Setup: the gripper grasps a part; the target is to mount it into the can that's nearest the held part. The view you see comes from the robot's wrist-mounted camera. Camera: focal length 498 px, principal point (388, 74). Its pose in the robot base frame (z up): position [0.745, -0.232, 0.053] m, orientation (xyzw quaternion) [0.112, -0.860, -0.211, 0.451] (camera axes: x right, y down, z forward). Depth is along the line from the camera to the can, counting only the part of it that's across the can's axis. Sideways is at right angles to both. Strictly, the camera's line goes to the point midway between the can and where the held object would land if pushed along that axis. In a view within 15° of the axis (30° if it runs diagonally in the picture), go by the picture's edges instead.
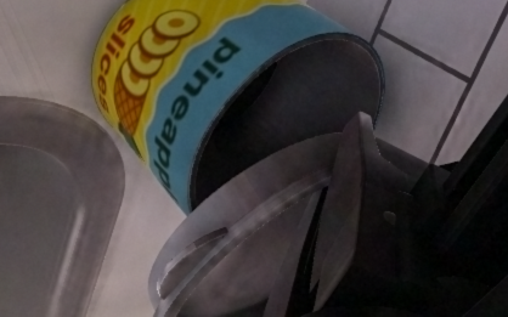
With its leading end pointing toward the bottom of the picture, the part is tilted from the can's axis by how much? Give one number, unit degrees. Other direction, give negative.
-11
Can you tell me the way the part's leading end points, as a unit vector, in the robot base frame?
[-0.09, -0.17, -0.98]
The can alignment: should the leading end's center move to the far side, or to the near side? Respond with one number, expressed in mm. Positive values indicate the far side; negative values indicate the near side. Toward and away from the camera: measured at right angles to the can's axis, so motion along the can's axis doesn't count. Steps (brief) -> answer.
Leading end at (282, 227), can at (301, 142)
Gap along the axis ≈ 15.3 mm
Pushed straight in, it lands at (244, 189)
Its miss has a component of 10.3 px to the near side
Scale that way ≈ 2.21 px/mm
Offset = 10.3 / 2.21 = 4.7 mm
Final answer: 4.7
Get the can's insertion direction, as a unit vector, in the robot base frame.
[0.00, 0.00, -1.00]
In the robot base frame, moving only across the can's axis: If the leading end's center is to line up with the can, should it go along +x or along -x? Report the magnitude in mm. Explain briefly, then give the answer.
Move toward the bottom of the picture ≈ -17.8 mm, along [0.59, 0.80, 0.00]
Move to the far side ≈ 4.6 mm, along [-0.80, 0.59, 0.00]
x: -17.8 × 0.59 + 4.6 × -0.8 = -14.2 mm
Final answer: -x, 14.2 mm
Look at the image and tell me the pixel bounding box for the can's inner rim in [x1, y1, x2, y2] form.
[196, 38, 380, 237]
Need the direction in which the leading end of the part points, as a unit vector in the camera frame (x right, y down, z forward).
[-0.60, -0.61, 0.52]
